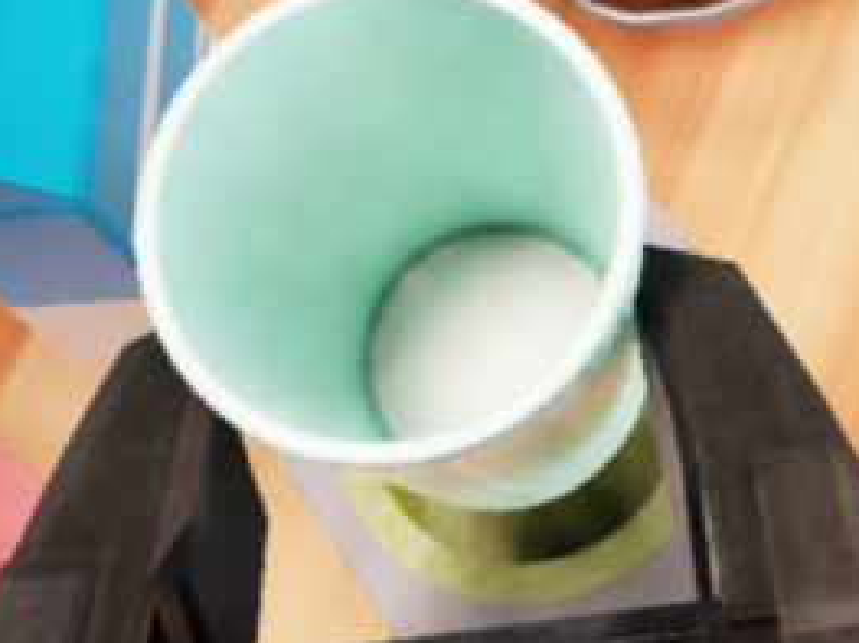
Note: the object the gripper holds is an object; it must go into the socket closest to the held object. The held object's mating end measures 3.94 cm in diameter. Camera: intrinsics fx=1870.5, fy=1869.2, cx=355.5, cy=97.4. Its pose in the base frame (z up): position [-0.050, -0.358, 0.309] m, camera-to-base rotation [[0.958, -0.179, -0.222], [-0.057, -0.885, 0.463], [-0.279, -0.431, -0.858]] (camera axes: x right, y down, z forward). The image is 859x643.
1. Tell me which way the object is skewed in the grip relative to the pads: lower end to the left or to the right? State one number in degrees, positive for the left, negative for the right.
-3
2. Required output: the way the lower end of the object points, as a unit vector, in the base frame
[-0.04, 0.11, -0.99]
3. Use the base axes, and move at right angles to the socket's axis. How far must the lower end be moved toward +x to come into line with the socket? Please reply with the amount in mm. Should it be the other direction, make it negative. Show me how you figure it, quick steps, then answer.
Move to the right ≈ -0.4 mm, along [1.00, -0.06, 0.00]
Move toward the bottom of the picture ≈ 0.6 mm, along [-0.06, -1.00, 0.00]
x: -0.4 × 1.0 + 0.6 × -0.06 = -0.4 mm
=> -0.4
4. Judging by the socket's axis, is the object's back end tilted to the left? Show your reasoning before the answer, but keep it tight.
Lower end at [498, 359]
50 mm back along its center line: [417, 251]
If it were straight, that would be at [392, 205]
The difference has a component of 23.7 px to the right
At about 9.76 px/mm, that's 23.7 / 9.76 = 2.4 mm
Its back end leans asin(2.4 / 50) = 3° that way, so its lower end points to the left
=> no
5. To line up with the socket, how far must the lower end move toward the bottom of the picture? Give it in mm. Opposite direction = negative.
0.6
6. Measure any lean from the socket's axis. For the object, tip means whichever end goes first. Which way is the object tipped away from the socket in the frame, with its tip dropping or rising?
rising
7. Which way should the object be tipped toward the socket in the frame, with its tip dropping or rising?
dropping
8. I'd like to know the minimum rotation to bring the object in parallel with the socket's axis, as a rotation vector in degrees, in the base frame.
[-6, -2, 0]
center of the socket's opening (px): [521, 402]
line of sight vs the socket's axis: 20°
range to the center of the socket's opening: 24.8 cm
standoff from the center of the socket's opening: 15.8 mm
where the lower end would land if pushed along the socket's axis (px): [524, 397]
